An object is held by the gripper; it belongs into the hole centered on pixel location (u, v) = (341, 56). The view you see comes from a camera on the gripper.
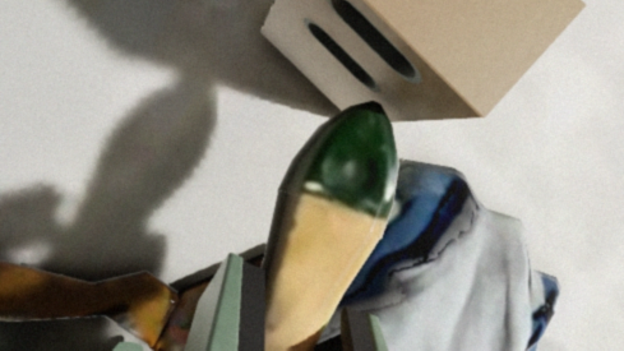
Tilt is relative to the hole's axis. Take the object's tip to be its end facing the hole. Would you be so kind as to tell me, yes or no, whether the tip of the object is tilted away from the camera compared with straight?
Yes

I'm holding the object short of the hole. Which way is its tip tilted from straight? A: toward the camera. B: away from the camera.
B

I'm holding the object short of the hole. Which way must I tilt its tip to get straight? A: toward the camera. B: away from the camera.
A

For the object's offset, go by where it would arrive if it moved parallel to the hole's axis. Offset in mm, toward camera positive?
-5.9 mm

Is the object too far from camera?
Yes

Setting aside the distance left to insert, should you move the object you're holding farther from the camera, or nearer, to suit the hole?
Nearer

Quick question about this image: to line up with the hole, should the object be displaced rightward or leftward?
It should be displaced leftward.

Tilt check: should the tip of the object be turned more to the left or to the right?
right
